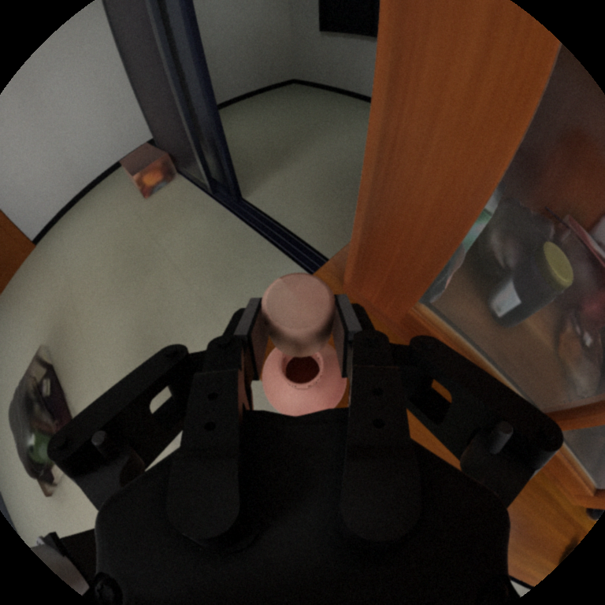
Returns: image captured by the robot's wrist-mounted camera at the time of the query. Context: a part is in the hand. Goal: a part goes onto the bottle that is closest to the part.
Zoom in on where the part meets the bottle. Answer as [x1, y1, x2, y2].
[220, 280, 360, 420]
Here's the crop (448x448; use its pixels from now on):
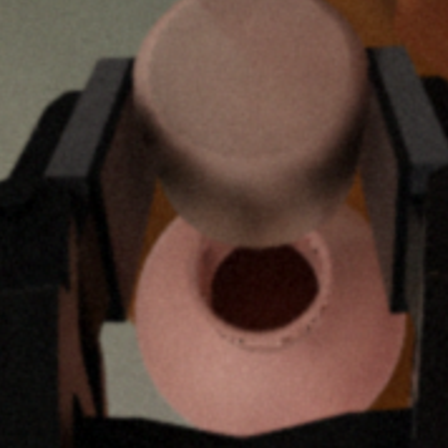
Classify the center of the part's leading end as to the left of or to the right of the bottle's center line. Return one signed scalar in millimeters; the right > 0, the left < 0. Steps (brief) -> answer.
Lower end at [257, 151], bottle at [259, 269]
Gap along the axis ≈ 36.3 mm
Pushed straight on, it lands at [265, 211]
Its miss has a component of 6.5 px to the right
Scale that way ≈ 4.85 px/mm
Offset = 6.5 / 4.85 = 1.3 mm
Answer: 1.3
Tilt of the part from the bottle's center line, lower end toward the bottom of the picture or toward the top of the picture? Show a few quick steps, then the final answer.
Lower end at [257, 151]
20 mm back along its center line: [251, 92]
If it were straight, that would be at [250, 103]
The difference has a component of 11.2 px toward the top of the picture
At about 6.34 px/mm, that's 11.2 / 6.34 = 1.8 mm
Its rear end leans asin(1.8 / 20) = 5° that way, so its lower end points toward the bottom of the picture
Answer: Down
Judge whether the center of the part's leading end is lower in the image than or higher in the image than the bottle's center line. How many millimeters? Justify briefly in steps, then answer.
Lower end at [257, 151], bottle at [259, 269]
Gap along the axis ≈ 36.3 mm
Pushed straight on, it lands at [265, 211]
Its miss has a component of 57.8 px toward the top of the picture
Scale that way ≈ 4.68 px/mm
Offset = 57.8 / 4.68 = 12.4 mm
Answer: 12.4 mm higher
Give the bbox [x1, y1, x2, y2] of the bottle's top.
[186, 200, 332, 341]
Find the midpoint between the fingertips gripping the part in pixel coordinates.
[254, 127]
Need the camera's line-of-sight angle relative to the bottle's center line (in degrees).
12
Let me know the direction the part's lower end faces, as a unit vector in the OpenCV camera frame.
[0.03, 0.51, 0.86]
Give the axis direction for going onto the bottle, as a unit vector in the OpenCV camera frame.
[0.04, 0.43, 0.90]
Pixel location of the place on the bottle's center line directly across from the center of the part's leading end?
[248, 223]
